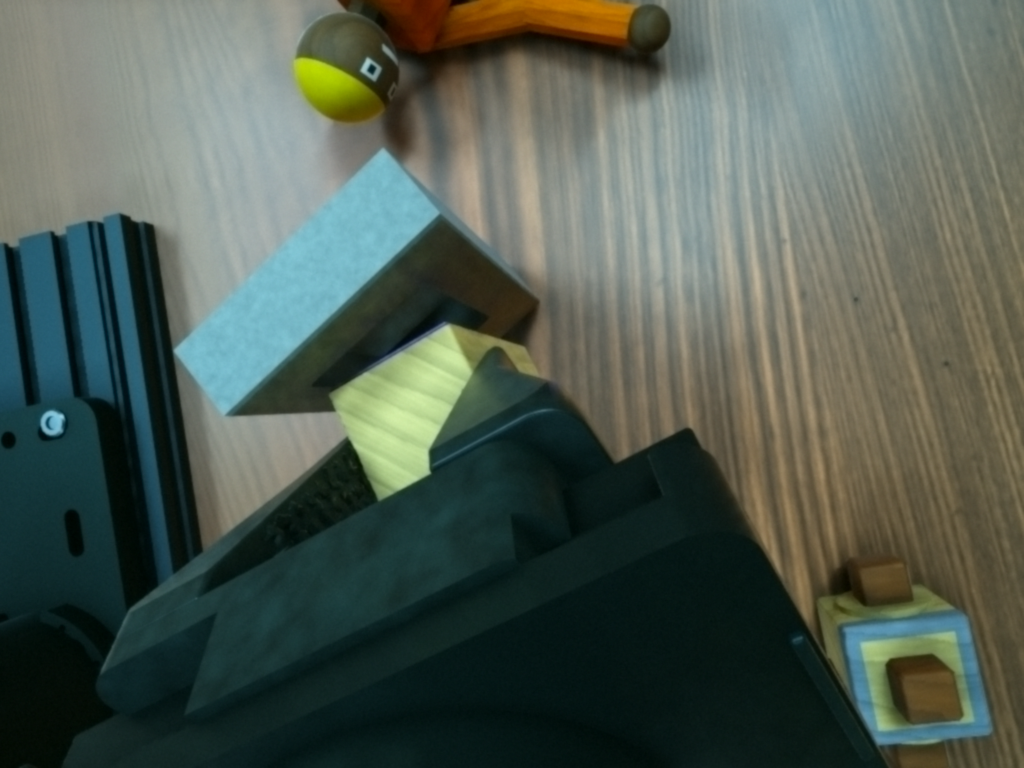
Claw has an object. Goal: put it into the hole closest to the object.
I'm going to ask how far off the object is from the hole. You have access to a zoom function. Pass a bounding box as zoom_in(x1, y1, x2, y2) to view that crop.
zoom_in(240, 190, 560, 510)
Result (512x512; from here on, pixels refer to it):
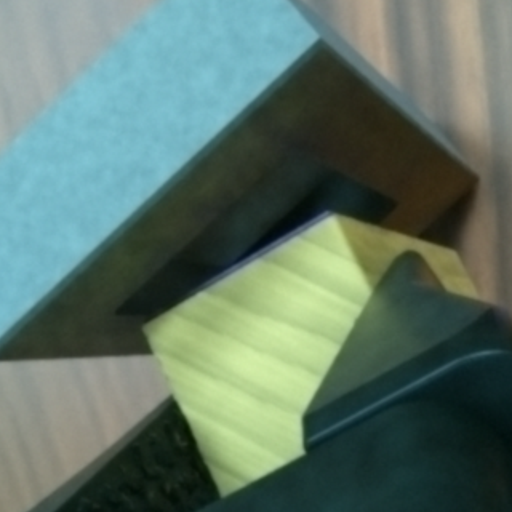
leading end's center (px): [318, 278]
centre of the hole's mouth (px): [279, 250]
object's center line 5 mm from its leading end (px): [332, 306]
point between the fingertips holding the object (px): [333, 338]
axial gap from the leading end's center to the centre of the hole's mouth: 7.5 mm
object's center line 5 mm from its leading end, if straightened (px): [338, 302]
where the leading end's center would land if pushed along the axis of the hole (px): [289, 243]
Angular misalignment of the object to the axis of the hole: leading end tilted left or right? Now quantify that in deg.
13° right
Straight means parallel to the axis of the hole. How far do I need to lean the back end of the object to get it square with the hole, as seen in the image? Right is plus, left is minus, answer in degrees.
13°
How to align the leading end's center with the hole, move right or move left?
left
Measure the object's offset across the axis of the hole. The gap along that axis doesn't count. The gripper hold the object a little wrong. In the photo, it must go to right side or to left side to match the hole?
Left side
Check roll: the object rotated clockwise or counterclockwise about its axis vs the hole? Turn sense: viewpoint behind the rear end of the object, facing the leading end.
counterclockwise
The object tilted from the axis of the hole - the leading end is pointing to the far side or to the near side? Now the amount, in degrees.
0°
